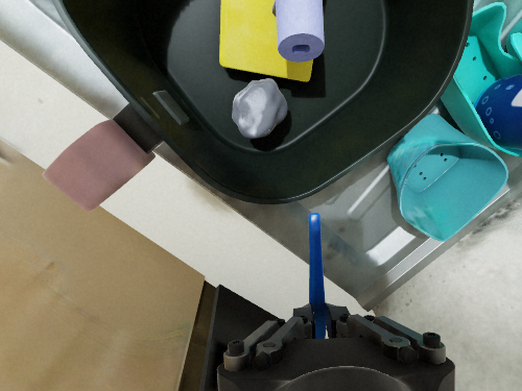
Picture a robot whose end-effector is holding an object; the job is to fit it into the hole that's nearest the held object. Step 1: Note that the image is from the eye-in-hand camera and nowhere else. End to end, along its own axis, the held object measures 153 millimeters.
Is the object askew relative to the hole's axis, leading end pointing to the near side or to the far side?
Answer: near side
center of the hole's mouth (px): (301, 48)
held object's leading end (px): (314, 212)
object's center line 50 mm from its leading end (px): (316, 277)
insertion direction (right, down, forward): [-0.05, -1.00, -0.03]
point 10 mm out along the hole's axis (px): (301, 62)
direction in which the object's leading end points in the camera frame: [-0.05, -0.99, -0.12]
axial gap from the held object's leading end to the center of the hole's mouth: 119.7 mm
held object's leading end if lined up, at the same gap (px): (308, 212)
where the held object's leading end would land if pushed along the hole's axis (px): (306, 51)
